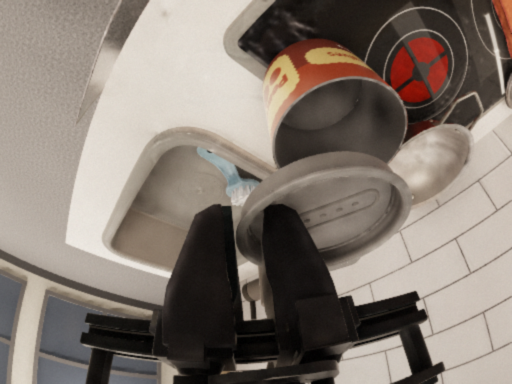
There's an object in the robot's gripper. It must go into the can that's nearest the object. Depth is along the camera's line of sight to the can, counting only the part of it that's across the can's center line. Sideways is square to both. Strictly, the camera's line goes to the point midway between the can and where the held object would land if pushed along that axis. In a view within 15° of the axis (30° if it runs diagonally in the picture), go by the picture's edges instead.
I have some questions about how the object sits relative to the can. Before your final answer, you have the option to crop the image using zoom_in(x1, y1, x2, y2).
zoom_in(190, 30, 490, 330)
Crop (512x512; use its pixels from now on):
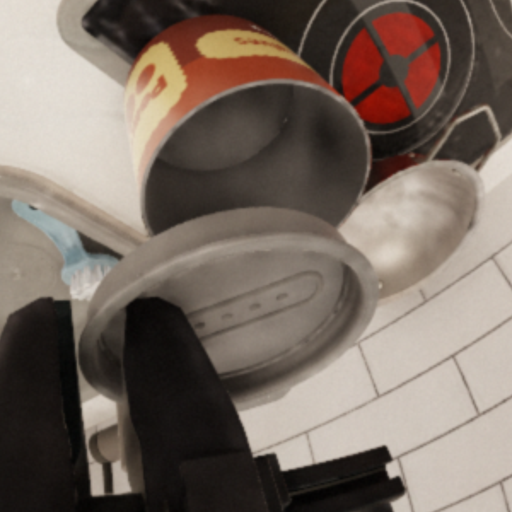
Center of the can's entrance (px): x=263, y=193
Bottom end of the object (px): x=225, y=311
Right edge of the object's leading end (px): x=352, y=262
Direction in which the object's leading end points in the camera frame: [-0.08, -0.75, 0.65]
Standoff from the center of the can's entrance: 29 mm
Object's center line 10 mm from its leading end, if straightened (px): x=235, y=350
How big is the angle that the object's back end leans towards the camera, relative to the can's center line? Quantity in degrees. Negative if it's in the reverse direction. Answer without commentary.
1
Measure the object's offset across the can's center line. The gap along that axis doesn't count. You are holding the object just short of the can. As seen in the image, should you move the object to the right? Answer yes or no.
Yes
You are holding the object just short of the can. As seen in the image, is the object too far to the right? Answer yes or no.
No
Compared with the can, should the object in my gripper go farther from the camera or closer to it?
It should go closer to the camera.
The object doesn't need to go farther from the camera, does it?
No, it doesn't.
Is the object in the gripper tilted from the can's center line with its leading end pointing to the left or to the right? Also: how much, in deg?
Left, 1°
